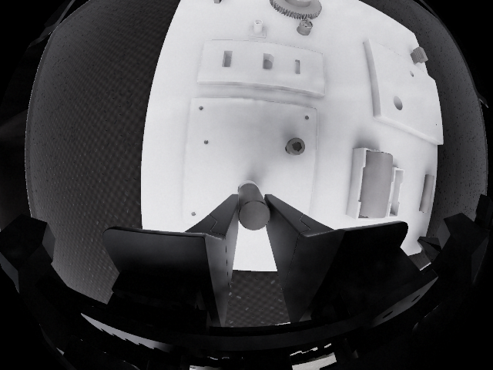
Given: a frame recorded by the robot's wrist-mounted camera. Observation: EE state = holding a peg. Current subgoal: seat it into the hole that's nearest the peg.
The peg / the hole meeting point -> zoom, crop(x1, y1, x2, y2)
crop(200, 150, 300, 250)
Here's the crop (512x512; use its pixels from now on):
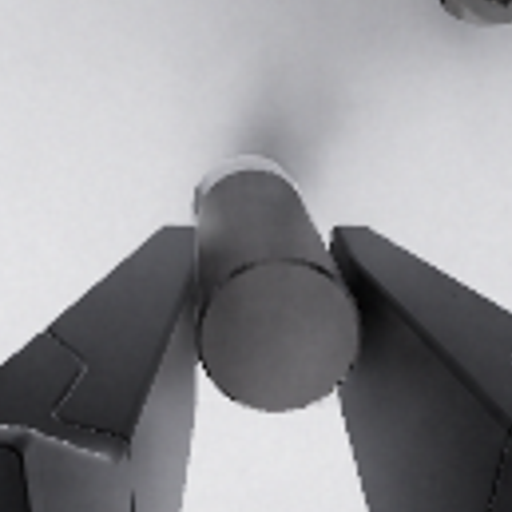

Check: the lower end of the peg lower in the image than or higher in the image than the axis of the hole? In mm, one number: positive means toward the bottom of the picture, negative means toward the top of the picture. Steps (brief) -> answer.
Leading end at (251, 222), hole at (246, 209)
Gap along the axis ≈ 10.4 mm
Pushed straight in, it lands at (249, 212)
Its miss has a component of 2.6 px toward the bottom of the picture
Scale that way ≈ 6.25 px/mm
Offset = 2.6 / 6.25 = 0.4 mm
=> +0.4

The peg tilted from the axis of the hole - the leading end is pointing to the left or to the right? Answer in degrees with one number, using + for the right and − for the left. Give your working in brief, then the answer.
Leading end at (251, 222)
30 mm back along its center line: (265, 281)
If it were straight, that would be at (259, 262)
The difference has a component of 6.1 px to the right
At about 8.67 px/mm, that's 6.1 / 8.67 = 0.7 mm
Its tail end leans asin(0.7 / 30) = 1° that way, so its leading end points to the left
=> -1

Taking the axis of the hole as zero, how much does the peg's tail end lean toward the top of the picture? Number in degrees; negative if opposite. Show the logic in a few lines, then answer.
Leading end at (251, 222)
30 mm back along its center line: (265, 281)
If it were straight, that would be at (259, 262)
The difference has a component of 18.7 px toward the bottom of the picture
At about 8.47 px/mm, that's 18.7 / 8.47 = 2.2 mm
Its tail end leans asin(2.2 / 30) = 4° that way, so its leading end points toward the top of the picture
=> -4

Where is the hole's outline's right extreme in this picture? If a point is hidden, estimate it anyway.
(301, 209)

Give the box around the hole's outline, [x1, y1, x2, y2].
[193, 155, 300, 262]

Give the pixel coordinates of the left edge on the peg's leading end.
(197, 222)

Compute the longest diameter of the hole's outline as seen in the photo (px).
109

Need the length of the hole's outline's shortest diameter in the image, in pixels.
107

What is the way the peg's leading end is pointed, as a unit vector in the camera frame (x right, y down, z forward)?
[-0.04, -0.18, 0.98]

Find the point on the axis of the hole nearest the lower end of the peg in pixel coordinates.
(248, 219)
